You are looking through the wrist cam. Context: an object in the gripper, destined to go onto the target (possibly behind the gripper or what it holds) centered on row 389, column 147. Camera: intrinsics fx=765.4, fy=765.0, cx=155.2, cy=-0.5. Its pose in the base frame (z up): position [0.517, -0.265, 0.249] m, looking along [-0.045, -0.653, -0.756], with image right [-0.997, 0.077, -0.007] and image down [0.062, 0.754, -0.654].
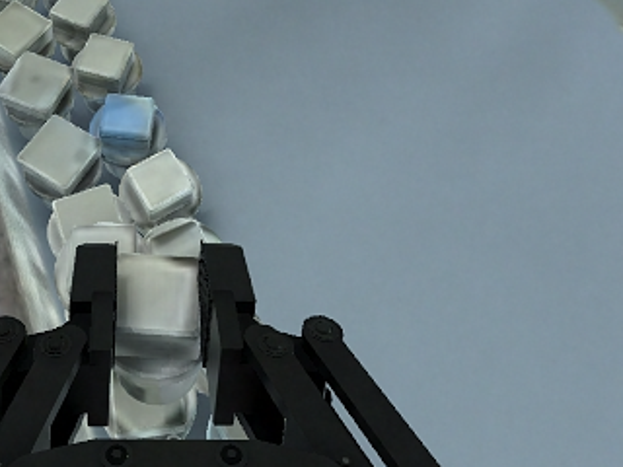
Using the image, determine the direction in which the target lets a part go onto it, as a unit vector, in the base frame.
[0.00, 0.00, -1.00]
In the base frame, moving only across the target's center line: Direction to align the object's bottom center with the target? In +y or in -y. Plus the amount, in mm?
-y, 2.1 mm
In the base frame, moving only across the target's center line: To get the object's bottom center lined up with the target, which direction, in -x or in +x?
+x
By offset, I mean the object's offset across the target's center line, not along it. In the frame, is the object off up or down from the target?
down
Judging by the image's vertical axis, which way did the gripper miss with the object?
Down
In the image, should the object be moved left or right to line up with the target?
Left
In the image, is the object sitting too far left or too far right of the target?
Right
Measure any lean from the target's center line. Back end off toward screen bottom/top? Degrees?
Toward screen top, 15°
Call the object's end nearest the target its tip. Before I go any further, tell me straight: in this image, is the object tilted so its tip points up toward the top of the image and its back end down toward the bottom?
No
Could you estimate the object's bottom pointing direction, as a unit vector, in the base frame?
[0.01, 0.26, -0.97]
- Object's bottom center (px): (157, 365)
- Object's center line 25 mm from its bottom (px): (156, 300)
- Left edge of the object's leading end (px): (115, 365)
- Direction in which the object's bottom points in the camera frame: [0.01, 0.83, 0.56]
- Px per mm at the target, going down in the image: 4.2
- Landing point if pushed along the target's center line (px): (158, 397)
